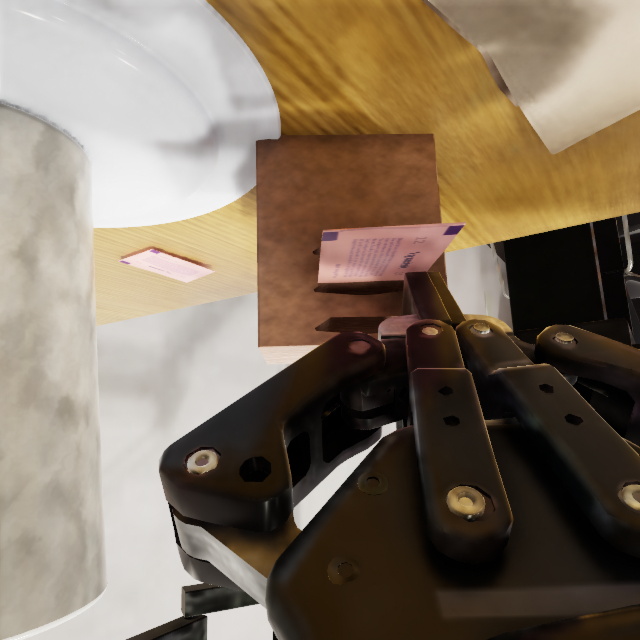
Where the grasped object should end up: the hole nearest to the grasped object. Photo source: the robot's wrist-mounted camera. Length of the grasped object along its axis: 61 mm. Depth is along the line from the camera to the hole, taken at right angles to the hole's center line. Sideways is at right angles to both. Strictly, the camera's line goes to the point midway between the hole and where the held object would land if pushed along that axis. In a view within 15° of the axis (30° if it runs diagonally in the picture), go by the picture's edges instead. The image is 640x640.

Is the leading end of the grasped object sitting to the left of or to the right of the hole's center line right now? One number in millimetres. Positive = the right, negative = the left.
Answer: 0
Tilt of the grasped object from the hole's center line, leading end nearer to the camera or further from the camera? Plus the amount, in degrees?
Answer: 5° further
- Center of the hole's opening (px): (367, 286)
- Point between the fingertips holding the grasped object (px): (418, 296)
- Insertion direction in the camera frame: [-0.03, 0.20, 0.98]
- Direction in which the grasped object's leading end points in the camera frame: [0.00, 0.13, 0.99]
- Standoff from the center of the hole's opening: 7 mm
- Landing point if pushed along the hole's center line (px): (366, 286)
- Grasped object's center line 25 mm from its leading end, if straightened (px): (380, 257)
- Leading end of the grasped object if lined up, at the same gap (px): (370, 281)
